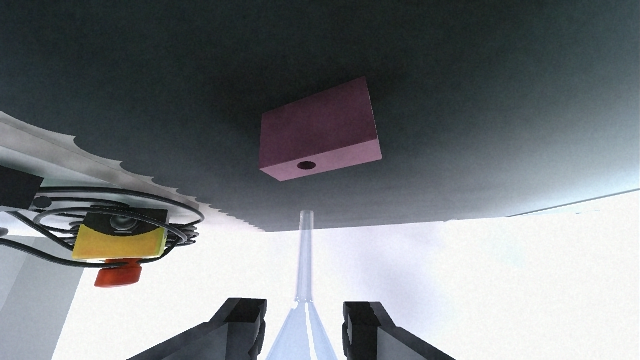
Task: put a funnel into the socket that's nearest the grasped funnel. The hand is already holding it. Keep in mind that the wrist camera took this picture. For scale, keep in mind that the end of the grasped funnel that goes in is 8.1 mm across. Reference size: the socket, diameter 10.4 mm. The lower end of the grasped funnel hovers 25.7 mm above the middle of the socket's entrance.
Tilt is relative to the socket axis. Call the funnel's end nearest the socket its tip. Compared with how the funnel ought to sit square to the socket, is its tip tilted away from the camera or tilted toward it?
Away from the camera
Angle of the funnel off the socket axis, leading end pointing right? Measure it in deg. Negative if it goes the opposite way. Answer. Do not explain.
4
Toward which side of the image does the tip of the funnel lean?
Right
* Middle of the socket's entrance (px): (306, 165)
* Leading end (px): (306, 211)
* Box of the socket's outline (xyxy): [296, 161, 315, 169]
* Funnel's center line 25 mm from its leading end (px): (304, 268)
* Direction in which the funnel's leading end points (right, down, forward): [0.00, -0.85, 0.53]
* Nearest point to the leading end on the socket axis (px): (308, 212)
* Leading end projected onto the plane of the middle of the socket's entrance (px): (305, 164)
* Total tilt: 10°
